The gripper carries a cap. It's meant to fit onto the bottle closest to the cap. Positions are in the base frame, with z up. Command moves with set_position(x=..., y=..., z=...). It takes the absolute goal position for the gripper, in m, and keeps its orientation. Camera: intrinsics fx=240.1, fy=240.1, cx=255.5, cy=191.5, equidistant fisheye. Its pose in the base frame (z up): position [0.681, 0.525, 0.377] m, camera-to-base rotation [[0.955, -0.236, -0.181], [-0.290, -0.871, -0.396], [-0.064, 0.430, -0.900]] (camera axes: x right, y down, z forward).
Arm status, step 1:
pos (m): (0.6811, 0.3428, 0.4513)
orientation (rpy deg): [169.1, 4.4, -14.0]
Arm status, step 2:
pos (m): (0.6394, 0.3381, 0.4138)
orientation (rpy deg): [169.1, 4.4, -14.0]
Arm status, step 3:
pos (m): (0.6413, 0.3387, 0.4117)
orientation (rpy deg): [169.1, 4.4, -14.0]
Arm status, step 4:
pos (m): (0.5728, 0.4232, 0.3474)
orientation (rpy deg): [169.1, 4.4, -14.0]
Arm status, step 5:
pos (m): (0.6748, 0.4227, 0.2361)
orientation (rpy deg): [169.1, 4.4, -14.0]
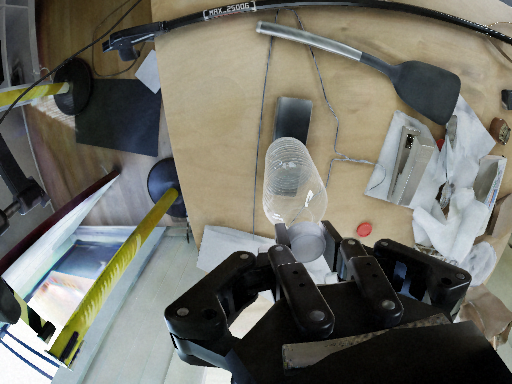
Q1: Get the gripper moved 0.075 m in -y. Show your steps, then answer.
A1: Now at (0.6748, 0.4227, 0.2361)
Move by (0.0000, -0.0750, 0.0000)
x: 0.6748 + 0.0000 = 0.6748
y: 0.4227 - 0.0750 = 0.3477
z: 0.2361 + 0.0000 = 0.2361
Answer: set_position(x=0.6748, y=0.3477, z=0.2361)
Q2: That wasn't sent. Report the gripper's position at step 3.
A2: (0.6413, 0.3387, 0.4117)
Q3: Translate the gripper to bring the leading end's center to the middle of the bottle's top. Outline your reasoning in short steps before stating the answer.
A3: Now at (0.6748, 0.4227, 0.2361)
Move by (-0.0021, -0.0070, -0.0317)
x: 0.6748 - 0.0021 = 0.6727
y: 0.4227 - 0.0070 = 0.4157
z: 0.2361 - 0.0317 = 0.2044
Answer: set_position(x=0.6727, y=0.4157, z=0.2044)
